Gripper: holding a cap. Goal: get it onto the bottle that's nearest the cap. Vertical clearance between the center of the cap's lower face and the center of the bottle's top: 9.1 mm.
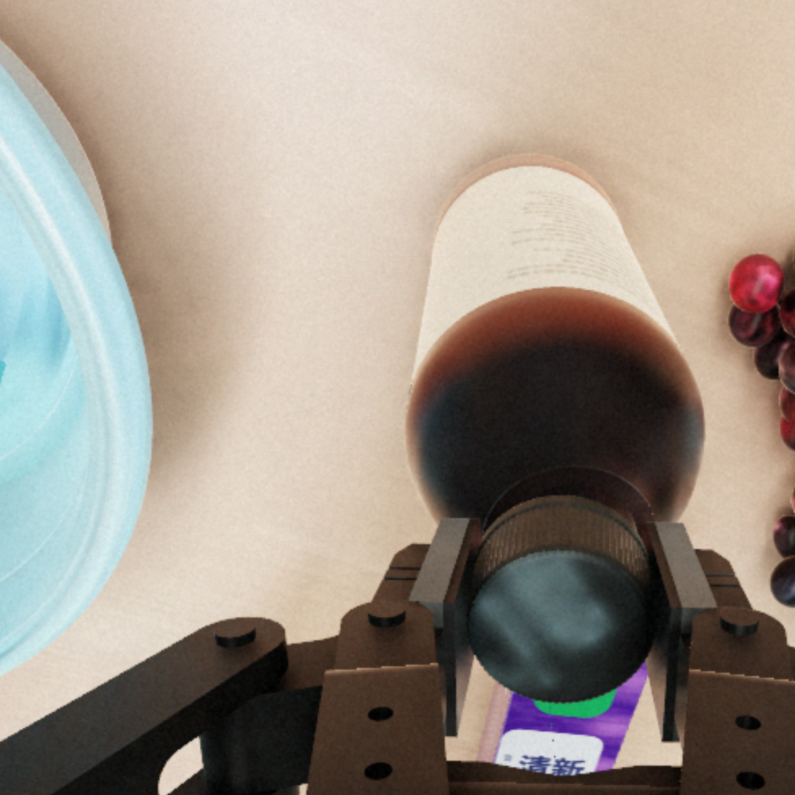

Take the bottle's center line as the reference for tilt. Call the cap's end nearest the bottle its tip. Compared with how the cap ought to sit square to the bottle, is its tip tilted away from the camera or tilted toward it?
Away from the camera
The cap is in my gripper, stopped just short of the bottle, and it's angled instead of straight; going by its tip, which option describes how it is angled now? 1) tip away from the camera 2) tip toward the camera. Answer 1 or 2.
1
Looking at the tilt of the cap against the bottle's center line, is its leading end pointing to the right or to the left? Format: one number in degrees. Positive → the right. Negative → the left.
+4
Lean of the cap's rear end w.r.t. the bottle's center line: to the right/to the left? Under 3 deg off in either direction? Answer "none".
Left
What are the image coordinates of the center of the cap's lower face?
[561, 573]
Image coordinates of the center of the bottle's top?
[569, 541]
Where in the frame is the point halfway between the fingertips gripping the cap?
[560, 584]
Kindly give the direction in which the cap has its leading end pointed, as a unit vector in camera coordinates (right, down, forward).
[0.02, -0.43, 0.90]
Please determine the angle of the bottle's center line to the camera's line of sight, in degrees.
37 deg
